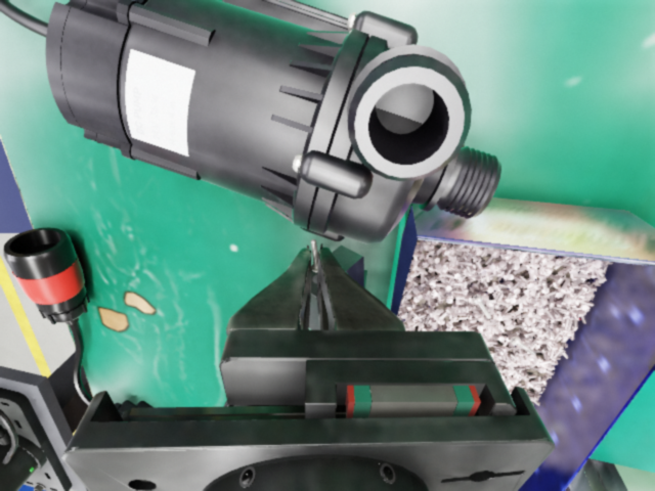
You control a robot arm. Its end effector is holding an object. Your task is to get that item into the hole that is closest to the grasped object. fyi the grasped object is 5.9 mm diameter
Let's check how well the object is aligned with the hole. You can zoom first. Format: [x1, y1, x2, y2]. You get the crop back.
[280, 210, 390, 320]
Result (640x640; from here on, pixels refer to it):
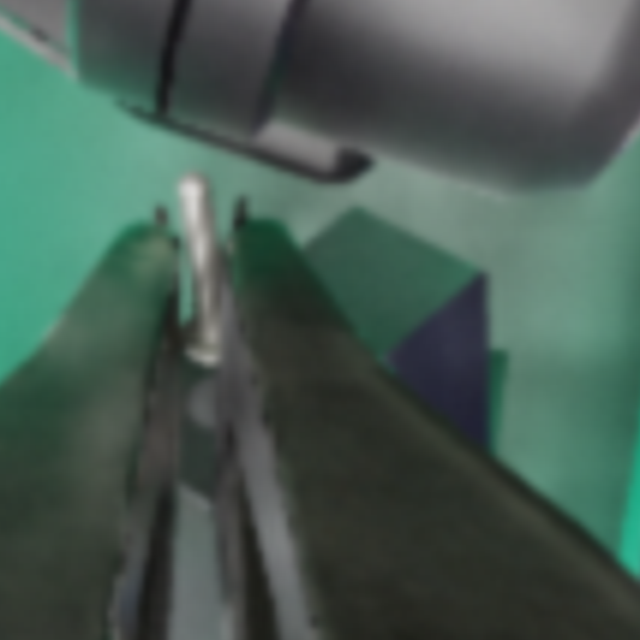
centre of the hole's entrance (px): [226, 400]
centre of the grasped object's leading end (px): [217, 349]
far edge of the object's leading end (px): [214, 325]
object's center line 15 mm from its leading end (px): [198, 218]
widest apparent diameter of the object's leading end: 69 px
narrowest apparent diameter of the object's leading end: 48 px
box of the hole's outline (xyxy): [186, 372, 266, 429]
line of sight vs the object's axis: 45°
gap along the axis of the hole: 2 mm
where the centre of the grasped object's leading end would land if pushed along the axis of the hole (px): [220, 368]
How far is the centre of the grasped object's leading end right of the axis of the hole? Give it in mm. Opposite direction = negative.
0
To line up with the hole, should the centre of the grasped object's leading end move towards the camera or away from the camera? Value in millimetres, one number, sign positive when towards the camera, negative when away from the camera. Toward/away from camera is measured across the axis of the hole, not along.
4
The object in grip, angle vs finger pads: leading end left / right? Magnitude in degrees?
7° right
